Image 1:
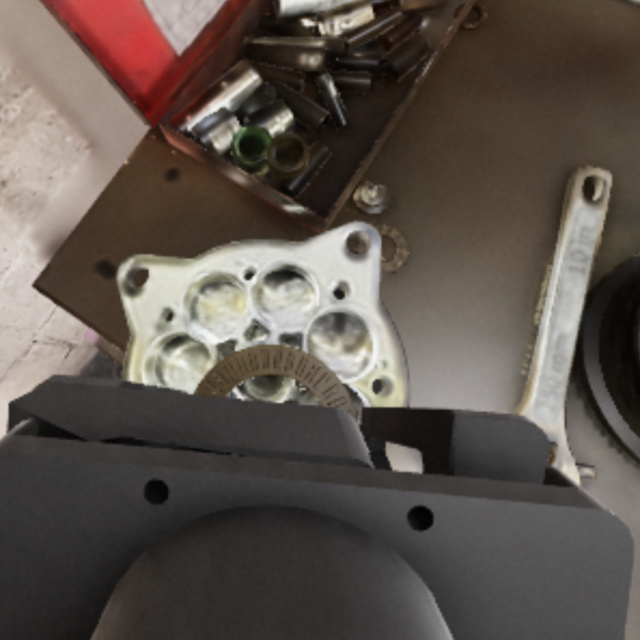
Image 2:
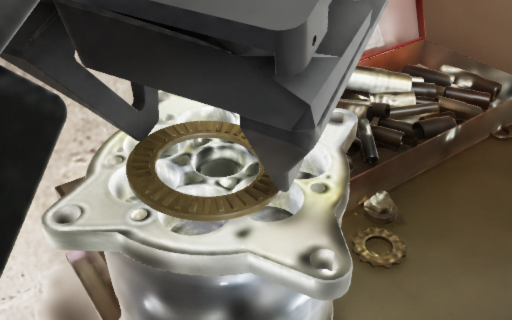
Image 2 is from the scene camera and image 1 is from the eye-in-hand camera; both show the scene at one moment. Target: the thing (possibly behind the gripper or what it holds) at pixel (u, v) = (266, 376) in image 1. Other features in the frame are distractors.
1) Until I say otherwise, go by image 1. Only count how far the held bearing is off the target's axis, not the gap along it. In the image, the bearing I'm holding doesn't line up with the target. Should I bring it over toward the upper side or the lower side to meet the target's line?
upper
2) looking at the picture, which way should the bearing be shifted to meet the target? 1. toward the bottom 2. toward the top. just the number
2
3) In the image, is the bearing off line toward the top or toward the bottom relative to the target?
Toward the bottom
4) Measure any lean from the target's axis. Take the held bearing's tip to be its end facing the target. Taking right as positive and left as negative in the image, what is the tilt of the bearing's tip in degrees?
-4°
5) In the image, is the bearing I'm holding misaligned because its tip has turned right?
No
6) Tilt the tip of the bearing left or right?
Right
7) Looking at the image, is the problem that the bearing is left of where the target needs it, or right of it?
It's right of it.
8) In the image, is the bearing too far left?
No
